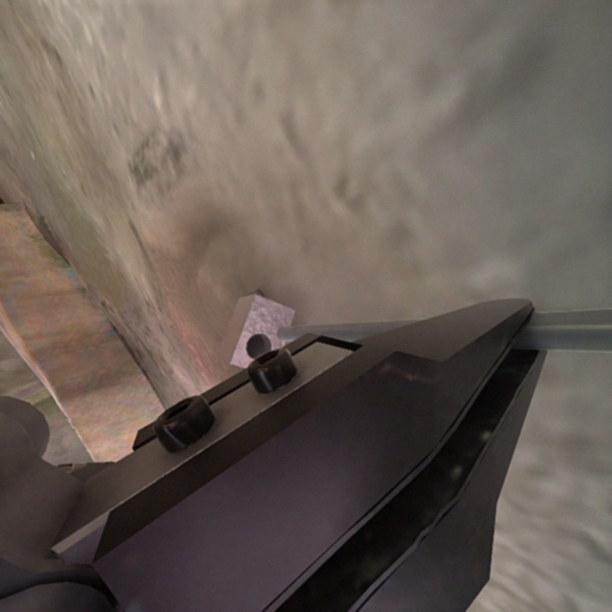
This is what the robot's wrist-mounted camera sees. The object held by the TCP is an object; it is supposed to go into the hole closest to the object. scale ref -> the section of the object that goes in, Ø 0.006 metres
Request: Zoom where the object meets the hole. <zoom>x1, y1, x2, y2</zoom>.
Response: <zoom>240, 270, 340, 370</zoom>
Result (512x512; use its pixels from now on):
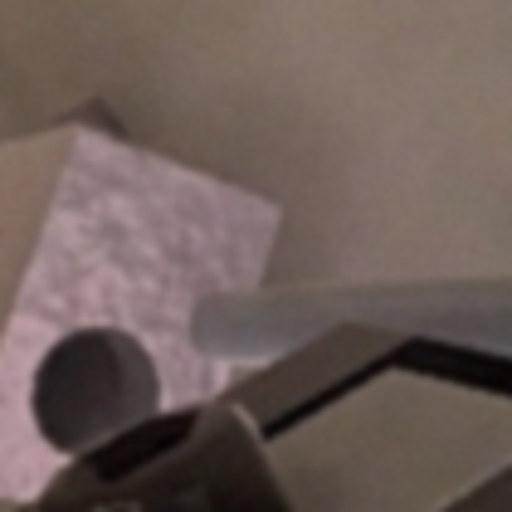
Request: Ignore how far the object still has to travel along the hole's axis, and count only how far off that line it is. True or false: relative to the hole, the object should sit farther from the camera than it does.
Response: False
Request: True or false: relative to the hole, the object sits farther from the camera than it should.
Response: True
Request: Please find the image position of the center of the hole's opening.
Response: (96, 393)
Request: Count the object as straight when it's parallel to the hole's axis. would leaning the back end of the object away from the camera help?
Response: no
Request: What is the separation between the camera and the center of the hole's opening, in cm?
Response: 13.1 cm
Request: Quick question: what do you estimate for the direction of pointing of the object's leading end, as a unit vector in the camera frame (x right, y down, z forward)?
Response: [-0.54, 0.09, 0.84]
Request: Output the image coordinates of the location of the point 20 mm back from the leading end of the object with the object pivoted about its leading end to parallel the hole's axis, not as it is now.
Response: (321, 338)
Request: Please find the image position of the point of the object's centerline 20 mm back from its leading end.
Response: (350, 325)
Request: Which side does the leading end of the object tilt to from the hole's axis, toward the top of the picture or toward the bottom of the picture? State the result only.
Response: down
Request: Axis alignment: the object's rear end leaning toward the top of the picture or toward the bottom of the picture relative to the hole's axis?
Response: up
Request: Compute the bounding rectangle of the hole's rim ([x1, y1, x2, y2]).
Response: [31, 325, 159, 462]
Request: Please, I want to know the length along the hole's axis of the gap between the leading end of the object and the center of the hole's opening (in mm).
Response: 15.1 mm
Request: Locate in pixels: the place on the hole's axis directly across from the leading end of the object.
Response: (152, 409)
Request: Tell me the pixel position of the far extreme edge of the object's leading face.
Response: (246, 333)
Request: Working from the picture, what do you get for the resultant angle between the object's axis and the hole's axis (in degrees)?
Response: 7°
